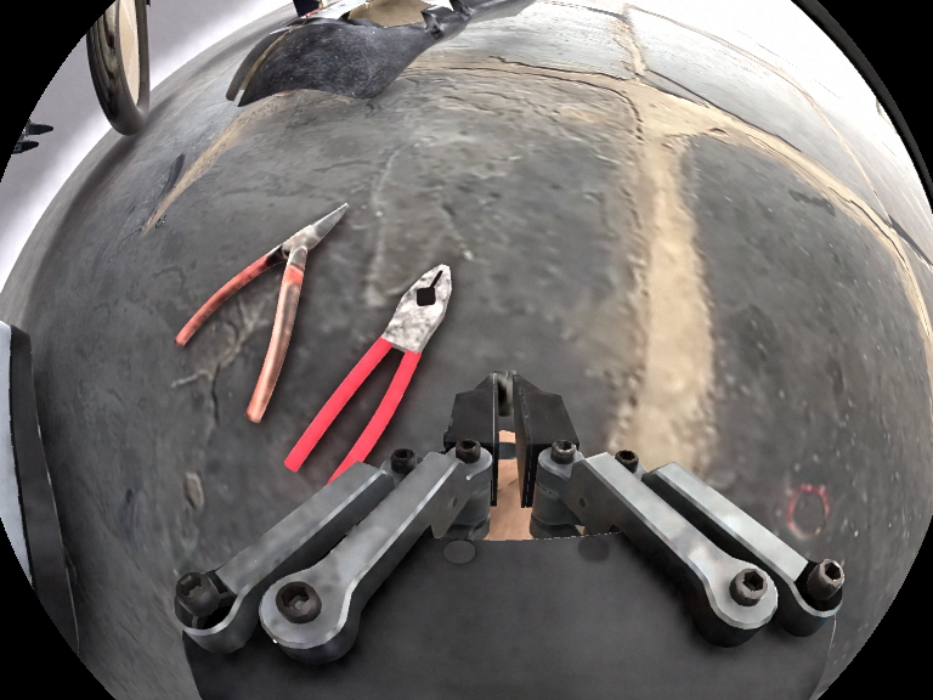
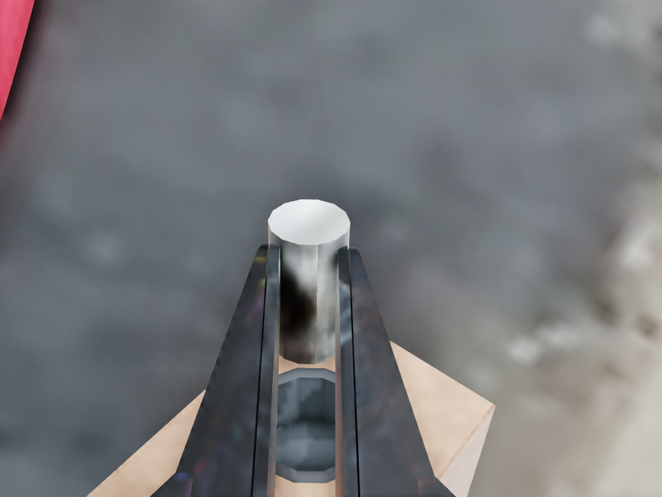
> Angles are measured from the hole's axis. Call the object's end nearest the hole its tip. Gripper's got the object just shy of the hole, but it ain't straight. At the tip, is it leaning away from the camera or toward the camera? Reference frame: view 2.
Toward

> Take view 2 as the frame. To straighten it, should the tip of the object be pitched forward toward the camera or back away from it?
The tip should be pitched back away from the camera.

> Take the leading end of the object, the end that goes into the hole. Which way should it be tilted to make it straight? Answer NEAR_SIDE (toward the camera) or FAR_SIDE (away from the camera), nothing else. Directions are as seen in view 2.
FAR_SIDE

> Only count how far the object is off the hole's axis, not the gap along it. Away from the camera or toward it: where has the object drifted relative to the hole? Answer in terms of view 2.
Away from it

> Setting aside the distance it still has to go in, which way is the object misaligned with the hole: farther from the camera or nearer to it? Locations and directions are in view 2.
Farther

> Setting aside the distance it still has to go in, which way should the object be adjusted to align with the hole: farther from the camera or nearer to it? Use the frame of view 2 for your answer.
Nearer
